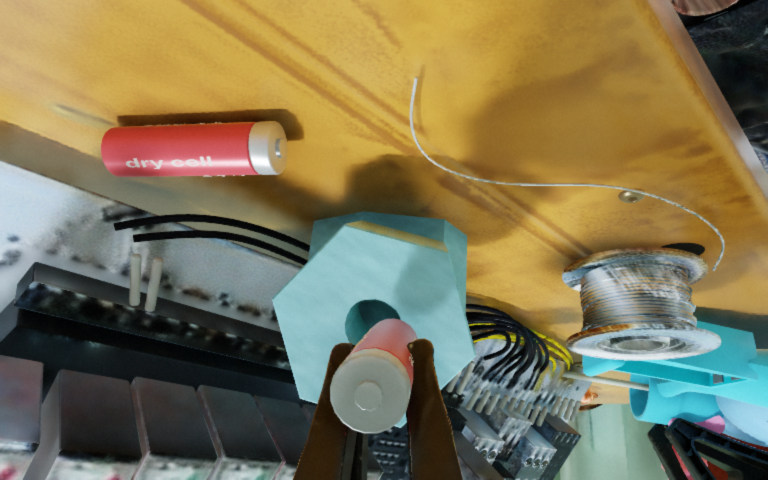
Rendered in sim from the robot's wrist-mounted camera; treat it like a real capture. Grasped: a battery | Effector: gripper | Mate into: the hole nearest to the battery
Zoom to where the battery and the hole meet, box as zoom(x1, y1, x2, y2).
zoom(260, 260, 480, 480)
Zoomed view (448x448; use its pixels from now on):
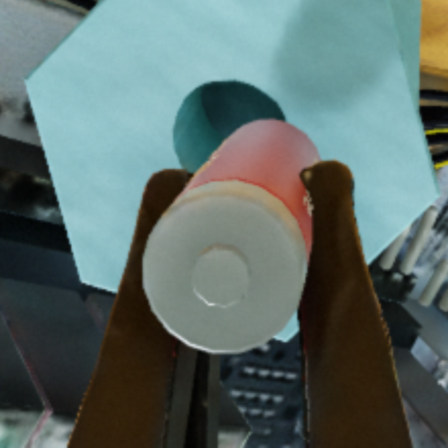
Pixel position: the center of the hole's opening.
[229, 136]
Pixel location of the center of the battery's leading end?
[270, 171]
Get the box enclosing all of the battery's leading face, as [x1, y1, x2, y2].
[216, 118, 323, 225]
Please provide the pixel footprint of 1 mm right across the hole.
7.2
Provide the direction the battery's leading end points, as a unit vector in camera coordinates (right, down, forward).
[0.10, 0.02, 0.99]
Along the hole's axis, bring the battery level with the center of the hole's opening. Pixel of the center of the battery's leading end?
[272, 161]
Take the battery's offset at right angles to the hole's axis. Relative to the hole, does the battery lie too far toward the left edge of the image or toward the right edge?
It lies too far toward the right edge.
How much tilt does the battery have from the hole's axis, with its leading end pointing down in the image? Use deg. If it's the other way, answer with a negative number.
5
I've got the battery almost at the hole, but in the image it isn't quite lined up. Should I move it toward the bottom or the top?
top
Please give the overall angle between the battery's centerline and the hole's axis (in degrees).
5 deg
